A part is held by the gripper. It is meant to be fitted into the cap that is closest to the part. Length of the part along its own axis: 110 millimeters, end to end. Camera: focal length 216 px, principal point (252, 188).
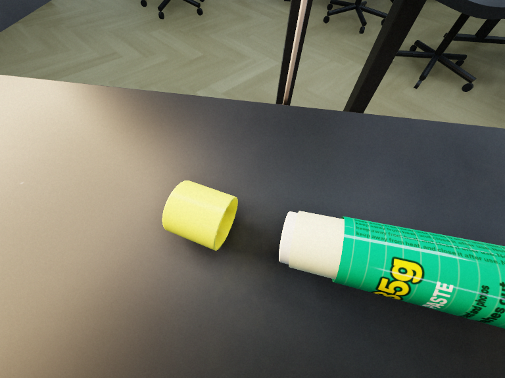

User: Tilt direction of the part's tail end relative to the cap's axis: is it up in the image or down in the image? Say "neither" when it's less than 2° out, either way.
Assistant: up
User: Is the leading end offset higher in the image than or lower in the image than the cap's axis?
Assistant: higher
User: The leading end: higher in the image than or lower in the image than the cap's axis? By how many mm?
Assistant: higher, 4.2 mm
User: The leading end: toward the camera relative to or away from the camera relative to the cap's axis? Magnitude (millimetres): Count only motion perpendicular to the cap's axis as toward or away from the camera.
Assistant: Can't tell exactly from this view: probably between 11.0 mm toward and 0.0 mm. I'd look again from closer, or from another side.
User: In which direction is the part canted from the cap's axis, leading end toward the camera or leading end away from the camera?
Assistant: away
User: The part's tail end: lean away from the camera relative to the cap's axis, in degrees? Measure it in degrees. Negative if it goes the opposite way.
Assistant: -9
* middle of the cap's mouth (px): (226, 223)
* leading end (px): (284, 236)
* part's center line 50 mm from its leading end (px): (401, 262)
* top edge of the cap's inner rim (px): (236, 199)
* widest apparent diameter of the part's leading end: 52 px
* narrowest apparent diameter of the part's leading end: 6 px
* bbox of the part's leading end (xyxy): [278, 211, 289, 261]
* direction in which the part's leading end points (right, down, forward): [-0.94, -0.16, 0.29]
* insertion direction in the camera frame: [-0.93, -0.32, 0.16]
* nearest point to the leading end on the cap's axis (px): (281, 244)
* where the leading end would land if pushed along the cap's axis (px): (227, 214)
